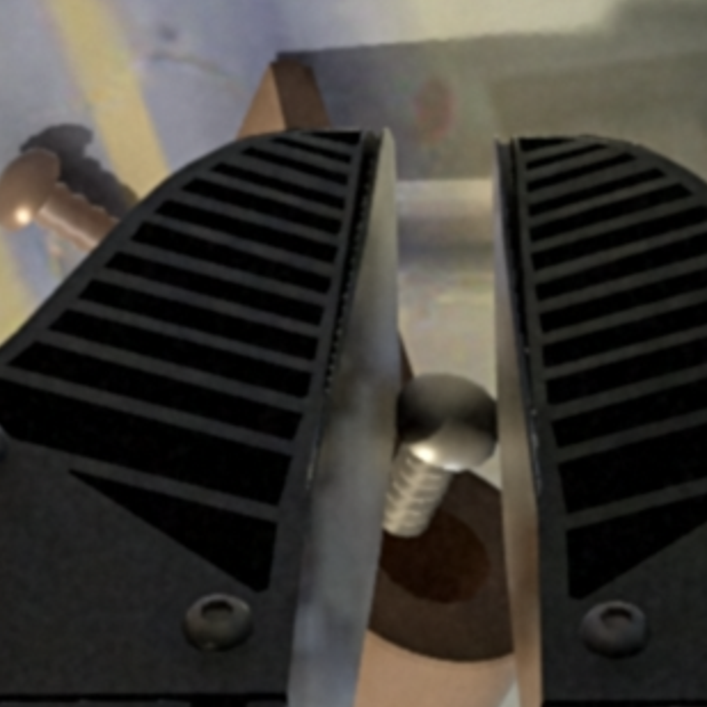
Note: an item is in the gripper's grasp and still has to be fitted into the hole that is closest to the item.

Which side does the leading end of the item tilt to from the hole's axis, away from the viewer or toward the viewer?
Away
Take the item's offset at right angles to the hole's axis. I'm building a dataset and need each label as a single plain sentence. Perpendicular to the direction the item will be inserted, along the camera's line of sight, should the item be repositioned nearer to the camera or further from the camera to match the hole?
It should be repositioned further from the camera.
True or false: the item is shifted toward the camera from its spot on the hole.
True
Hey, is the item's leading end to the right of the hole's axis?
No
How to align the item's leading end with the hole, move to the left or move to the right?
Right
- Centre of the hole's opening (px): (430, 552)
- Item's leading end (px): (392, 527)
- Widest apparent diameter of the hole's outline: 127 px
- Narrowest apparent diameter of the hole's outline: 89 px
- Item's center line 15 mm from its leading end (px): (456, 403)
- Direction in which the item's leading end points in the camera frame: [-0.35, 0.72, 0.60]
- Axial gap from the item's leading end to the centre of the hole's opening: 0.2 cm
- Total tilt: 5 deg
